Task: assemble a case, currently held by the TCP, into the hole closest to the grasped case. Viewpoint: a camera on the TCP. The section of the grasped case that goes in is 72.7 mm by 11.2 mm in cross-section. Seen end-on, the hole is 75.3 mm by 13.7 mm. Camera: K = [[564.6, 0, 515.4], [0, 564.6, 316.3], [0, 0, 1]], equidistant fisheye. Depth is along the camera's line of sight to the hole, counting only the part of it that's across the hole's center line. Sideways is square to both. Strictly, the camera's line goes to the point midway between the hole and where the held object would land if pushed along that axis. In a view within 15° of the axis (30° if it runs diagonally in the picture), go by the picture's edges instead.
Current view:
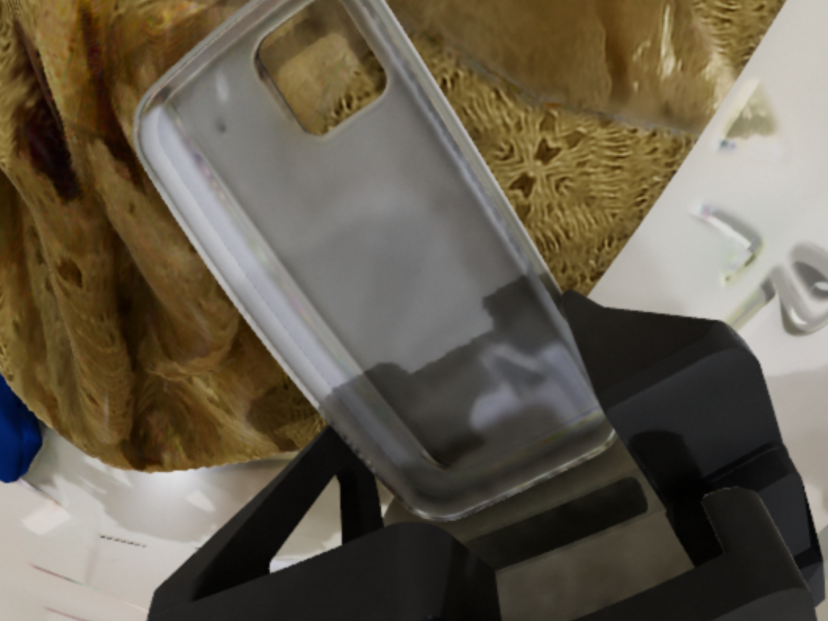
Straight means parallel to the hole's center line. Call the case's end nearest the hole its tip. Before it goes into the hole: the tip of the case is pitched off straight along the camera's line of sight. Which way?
Toward the lens
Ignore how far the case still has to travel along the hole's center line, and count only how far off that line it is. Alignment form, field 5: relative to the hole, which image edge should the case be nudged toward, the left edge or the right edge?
Left edge
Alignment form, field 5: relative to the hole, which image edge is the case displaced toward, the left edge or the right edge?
Right edge
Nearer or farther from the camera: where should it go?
nearer
